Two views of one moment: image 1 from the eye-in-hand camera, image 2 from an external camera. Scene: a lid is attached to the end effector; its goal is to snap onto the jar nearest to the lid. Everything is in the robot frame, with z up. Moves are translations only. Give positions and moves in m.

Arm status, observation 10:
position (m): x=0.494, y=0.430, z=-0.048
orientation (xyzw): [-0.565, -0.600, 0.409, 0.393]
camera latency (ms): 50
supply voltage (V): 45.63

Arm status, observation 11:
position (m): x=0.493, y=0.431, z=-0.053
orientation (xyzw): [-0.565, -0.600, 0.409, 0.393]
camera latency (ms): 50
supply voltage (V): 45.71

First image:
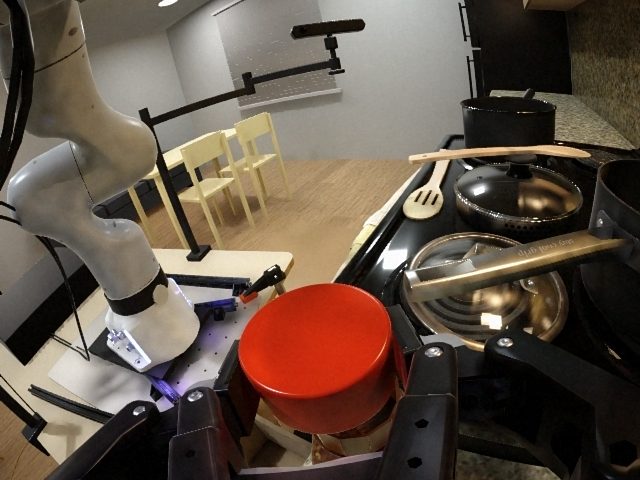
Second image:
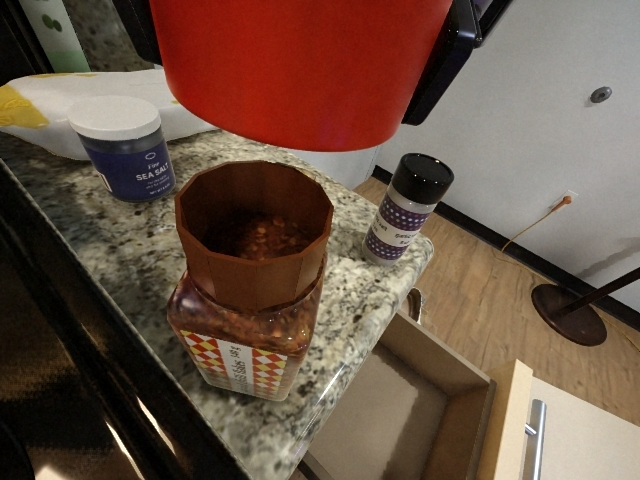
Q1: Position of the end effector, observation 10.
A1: x=0.494, y=0.430, z=-0.048

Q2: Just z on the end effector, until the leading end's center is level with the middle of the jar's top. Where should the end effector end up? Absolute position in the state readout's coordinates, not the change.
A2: x=0.493, y=0.431, z=-0.083

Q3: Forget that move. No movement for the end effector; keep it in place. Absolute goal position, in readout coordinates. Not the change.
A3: x=0.493, y=0.431, z=-0.053
